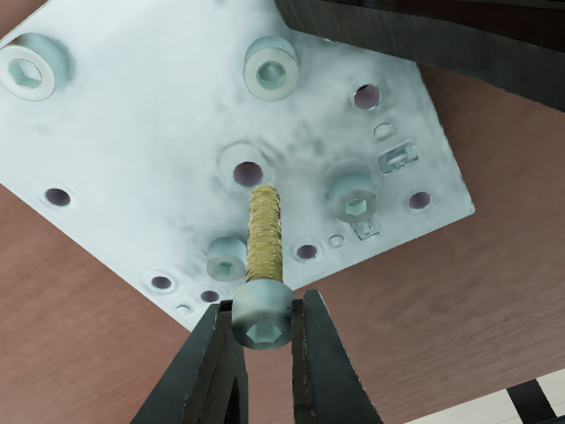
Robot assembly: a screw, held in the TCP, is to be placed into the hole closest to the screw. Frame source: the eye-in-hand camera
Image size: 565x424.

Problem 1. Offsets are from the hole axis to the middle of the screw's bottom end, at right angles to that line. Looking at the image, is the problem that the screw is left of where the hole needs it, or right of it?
It's right of it.

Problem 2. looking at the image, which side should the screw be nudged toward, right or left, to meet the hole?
left

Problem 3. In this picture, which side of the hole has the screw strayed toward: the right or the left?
It has strayed toward the right.
